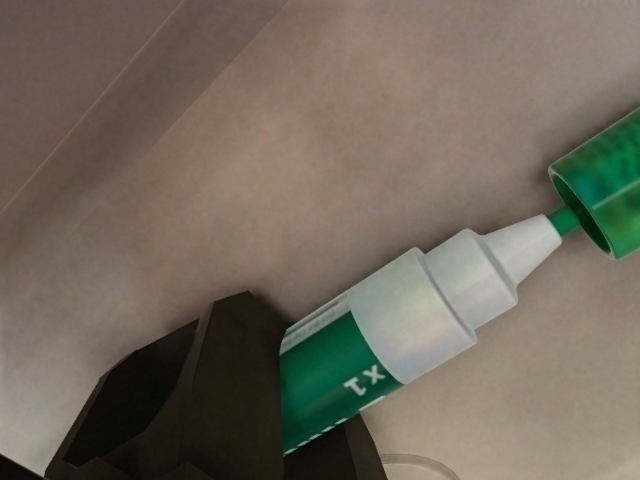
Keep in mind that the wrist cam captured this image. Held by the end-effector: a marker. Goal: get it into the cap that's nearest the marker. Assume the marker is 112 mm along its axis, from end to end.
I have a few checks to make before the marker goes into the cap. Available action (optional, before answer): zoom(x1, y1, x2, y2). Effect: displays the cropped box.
zoom(340, 110, 640, 410)
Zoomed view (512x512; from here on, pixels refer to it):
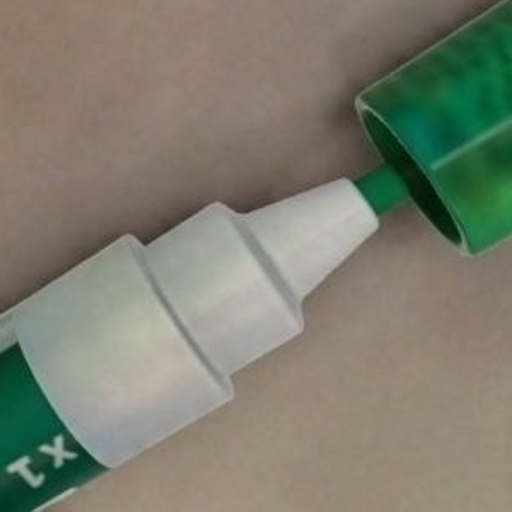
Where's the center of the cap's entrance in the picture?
(409, 176)
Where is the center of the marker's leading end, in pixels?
(400, 177)
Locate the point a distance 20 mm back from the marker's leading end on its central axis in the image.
(199, 301)
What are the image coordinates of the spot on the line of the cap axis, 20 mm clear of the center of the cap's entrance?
(211, 296)
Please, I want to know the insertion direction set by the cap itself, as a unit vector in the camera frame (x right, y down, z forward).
[0.80, -0.54, -0.24]
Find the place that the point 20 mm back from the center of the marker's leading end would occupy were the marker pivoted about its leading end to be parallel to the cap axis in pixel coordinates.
(198, 300)
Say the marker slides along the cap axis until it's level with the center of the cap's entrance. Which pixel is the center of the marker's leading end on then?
(410, 171)
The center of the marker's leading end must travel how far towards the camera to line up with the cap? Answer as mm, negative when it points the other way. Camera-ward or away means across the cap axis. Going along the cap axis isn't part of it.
-2.2
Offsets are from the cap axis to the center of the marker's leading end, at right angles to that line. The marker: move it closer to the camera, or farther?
Farther
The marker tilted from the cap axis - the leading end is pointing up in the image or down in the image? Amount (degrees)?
1 deg up
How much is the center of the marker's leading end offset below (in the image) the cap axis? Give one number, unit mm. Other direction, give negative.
-0.3
